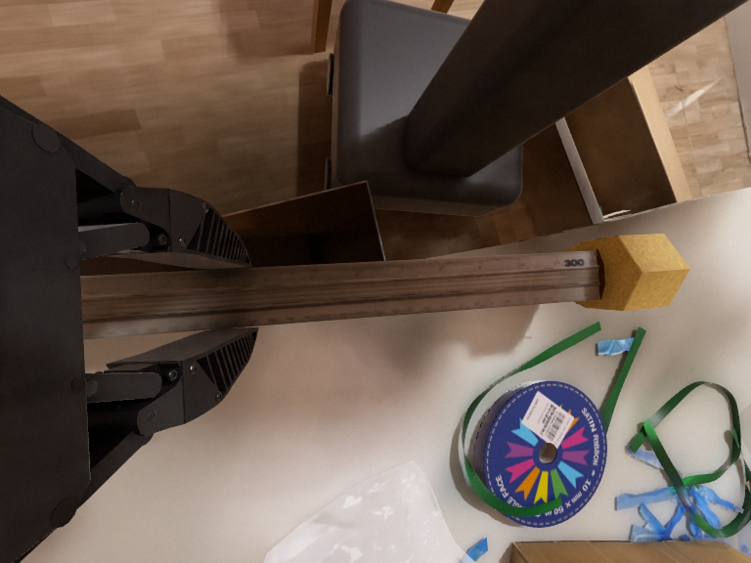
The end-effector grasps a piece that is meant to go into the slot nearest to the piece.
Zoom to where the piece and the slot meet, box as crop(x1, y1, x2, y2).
crop(440, 160, 670, 390)
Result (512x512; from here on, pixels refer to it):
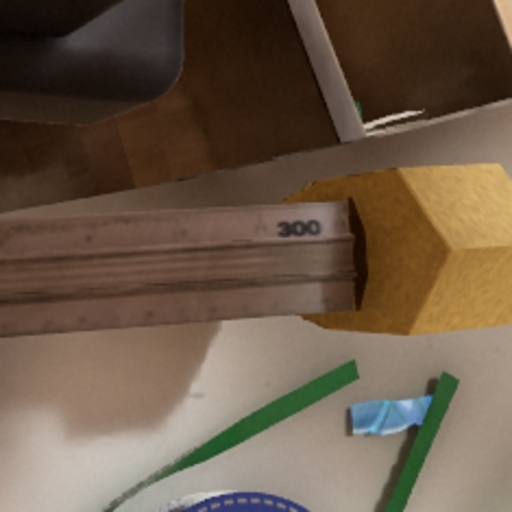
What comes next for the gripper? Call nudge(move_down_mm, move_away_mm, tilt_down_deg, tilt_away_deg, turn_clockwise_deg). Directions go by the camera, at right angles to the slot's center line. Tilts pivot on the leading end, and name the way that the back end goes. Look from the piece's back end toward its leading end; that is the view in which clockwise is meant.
nudge(-0.4, 0.4, 1, -4, 0)
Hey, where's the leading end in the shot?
(351, 255)
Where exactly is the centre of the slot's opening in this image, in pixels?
(359, 253)
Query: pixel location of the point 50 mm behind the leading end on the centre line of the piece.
(194, 265)
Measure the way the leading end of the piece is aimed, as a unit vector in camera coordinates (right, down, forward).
[0.98, -0.06, 0.17]
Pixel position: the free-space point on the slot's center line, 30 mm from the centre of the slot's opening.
(272, 260)
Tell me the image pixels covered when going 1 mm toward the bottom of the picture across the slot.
3.4
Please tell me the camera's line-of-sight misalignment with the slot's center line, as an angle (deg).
43°
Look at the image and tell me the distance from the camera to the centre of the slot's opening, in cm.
26.3 cm
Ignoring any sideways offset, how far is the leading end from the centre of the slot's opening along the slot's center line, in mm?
3.3 mm
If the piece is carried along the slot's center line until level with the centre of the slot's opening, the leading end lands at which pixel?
(360, 255)
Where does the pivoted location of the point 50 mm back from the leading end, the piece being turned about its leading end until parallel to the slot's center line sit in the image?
(202, 267)
